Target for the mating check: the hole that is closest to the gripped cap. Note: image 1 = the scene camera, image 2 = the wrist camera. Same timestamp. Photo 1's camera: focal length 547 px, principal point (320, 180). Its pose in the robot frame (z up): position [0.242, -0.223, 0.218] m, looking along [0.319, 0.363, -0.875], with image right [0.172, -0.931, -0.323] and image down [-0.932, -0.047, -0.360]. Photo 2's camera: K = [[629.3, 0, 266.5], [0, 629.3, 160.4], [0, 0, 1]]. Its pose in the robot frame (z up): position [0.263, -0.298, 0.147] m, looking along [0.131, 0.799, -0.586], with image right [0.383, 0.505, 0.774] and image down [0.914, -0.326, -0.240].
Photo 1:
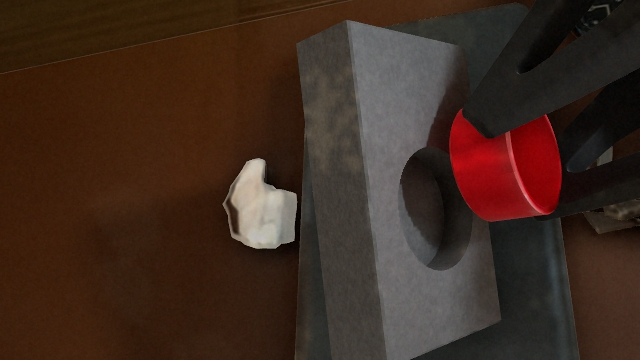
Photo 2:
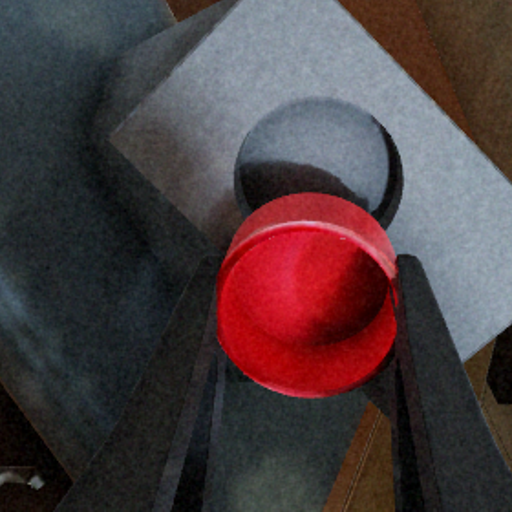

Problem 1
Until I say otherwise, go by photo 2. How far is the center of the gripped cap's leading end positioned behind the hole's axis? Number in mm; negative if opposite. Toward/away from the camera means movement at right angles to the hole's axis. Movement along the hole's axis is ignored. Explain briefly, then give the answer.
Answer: Photo 2: leading end at (310, 271), hole at (317, 181)
Photo 1: leading end at (478, 164), hole at (438, 207)
Let g be the gap along the axis, d the offset away from photo 2's camera, and s the offset to the right in photo 2
s ≈ -0.5 mm
In photo 2 it looks 16.2 mm out along the axis: 0.21 g + 0.98 d + 0.01 s = 16.2
In photo 1 it looks 11.7 mm out along the axis: 0.82 g + 0.41 d - 0.4 s = 11.7
Solving: g = 6.4 mm, d = 15.2 mm
=> +15.2
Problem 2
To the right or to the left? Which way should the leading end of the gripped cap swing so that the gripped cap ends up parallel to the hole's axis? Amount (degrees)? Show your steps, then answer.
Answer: Leading end at (310, 271)
10 mm back along its center line: (309, 297)
If it were straight, that would be at (309, 292)
The difference has a component of 0.5 px to the left
At about 6.07 px/mm, that's 0.5 / 6.07 = 0.1 mm
Its rear end leans asin(0.1 / 10) = 1° that way, so its leading end points to the right
=> 1 degree left
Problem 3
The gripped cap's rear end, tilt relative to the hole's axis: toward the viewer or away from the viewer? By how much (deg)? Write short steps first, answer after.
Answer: If it were straight, the gripped cap would be seen about 20° from end-on
It's seen about 26° from end-on
Its rear end leans 26 - 20 = 6° away from the viewer, so its leading end points toward the viewer
=> 6 degrees away
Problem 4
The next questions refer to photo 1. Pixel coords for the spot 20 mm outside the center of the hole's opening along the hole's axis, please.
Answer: (511, 200)
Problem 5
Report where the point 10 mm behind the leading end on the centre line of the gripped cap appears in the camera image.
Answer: (515, 155)
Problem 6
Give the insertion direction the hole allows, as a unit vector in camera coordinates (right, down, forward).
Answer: [-0.67, 0.13, 0.73]
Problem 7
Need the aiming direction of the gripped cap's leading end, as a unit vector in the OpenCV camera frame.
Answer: [-0.72, 0.19, 0.67]
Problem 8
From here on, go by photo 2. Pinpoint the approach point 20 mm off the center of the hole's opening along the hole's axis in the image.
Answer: (316, 208)
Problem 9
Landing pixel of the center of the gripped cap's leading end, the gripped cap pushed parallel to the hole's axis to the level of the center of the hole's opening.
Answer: (311, 259)
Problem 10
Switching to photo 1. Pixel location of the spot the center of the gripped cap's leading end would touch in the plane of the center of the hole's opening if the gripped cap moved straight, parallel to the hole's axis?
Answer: (458, 167)
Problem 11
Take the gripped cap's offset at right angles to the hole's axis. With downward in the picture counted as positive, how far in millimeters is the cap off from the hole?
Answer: -9.8 mm
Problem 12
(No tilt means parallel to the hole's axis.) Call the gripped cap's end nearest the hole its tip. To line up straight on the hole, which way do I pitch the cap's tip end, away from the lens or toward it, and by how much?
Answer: Away from the lens, 5°
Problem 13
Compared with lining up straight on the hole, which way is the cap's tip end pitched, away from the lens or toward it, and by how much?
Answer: Toward the lens, 5°
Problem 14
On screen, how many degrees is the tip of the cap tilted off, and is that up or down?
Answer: 3°, down
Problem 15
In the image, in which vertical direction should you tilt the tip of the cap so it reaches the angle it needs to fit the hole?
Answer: Up
